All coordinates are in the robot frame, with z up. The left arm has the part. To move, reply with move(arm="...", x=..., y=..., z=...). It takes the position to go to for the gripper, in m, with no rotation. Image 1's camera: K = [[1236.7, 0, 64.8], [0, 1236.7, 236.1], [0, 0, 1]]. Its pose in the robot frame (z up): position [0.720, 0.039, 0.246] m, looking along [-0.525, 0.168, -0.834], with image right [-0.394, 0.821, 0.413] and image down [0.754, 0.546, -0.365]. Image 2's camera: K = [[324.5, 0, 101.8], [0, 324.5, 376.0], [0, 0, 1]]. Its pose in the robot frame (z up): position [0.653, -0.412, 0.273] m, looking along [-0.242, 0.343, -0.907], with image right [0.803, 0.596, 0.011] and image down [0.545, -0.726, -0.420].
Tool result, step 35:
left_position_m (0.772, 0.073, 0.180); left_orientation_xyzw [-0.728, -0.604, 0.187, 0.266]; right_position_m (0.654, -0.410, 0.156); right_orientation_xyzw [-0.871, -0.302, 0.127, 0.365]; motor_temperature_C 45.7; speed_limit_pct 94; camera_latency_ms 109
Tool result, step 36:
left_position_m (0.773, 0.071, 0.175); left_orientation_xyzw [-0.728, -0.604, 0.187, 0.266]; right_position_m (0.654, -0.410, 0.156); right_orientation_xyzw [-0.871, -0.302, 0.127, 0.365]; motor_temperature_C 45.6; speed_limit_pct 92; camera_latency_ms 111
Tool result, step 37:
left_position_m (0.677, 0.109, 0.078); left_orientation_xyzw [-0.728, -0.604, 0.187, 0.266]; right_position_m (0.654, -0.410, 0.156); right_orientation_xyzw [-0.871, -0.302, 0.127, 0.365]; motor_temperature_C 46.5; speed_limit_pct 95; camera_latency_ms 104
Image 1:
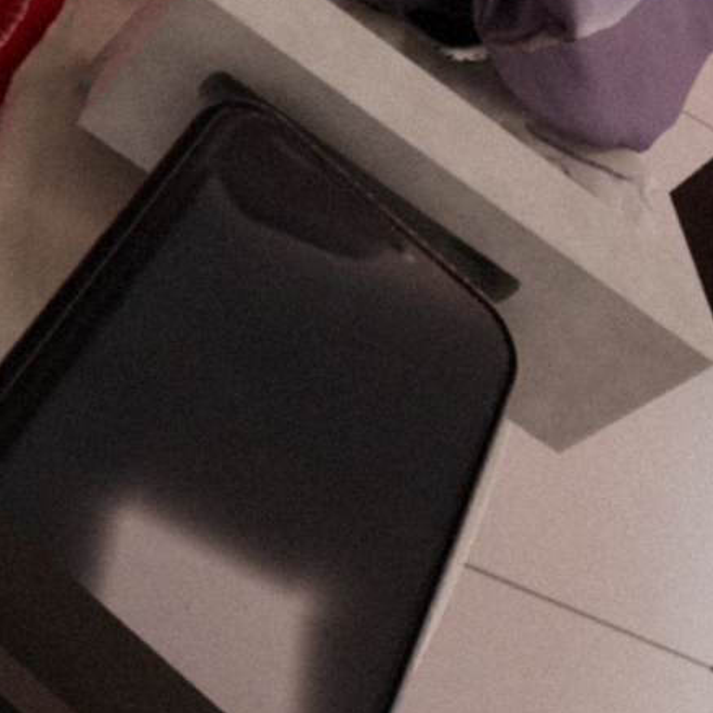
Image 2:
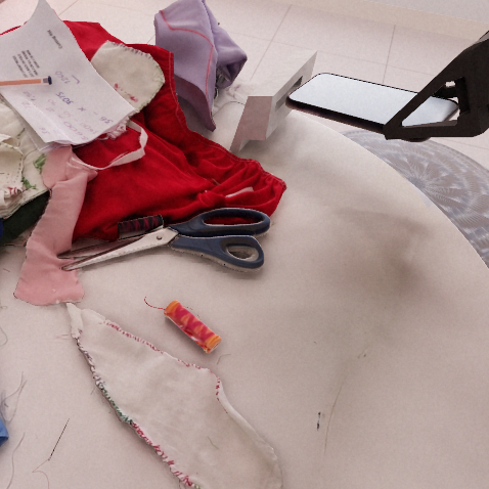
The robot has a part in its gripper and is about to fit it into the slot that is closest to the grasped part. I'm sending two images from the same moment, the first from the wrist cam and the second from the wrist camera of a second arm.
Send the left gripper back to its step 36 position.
move(arm="left", x=0.773, y=0.071, z=0.175)

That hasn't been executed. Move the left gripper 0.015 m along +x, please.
move(arm="left", x=0.692, y=0.109, z=0.078)
